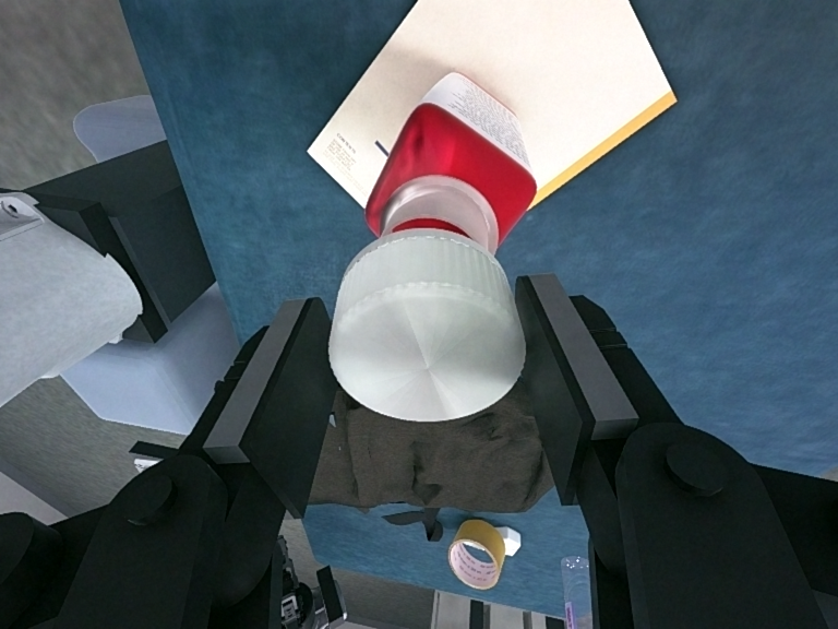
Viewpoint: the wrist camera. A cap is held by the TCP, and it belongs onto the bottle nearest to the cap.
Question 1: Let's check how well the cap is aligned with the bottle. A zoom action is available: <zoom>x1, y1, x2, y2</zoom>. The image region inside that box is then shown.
<zoom>260, 120, 560, 420</zoom>
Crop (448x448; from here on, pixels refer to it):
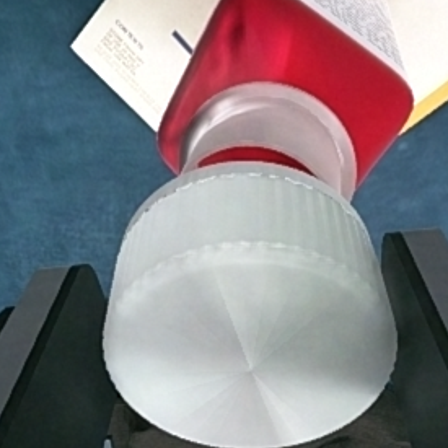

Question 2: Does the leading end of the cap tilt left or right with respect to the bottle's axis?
Left

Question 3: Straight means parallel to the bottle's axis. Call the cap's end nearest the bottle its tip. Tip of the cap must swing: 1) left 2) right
2

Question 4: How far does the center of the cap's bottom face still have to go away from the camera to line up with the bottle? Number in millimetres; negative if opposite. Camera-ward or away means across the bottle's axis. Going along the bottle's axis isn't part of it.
4

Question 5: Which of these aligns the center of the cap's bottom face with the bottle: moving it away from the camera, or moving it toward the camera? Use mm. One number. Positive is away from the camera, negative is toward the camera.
4

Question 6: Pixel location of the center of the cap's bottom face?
[246, 276]

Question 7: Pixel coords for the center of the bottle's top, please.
[253, 223]

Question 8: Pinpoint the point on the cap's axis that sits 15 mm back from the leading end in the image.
[248, 343]

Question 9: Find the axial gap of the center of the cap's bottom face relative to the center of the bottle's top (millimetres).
23 mm

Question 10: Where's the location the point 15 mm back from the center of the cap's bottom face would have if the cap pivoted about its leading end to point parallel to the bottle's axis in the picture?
[230, 341]

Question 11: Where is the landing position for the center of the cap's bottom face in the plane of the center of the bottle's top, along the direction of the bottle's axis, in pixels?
[264, 206]

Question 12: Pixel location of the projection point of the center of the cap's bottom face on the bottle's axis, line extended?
[234, 294]
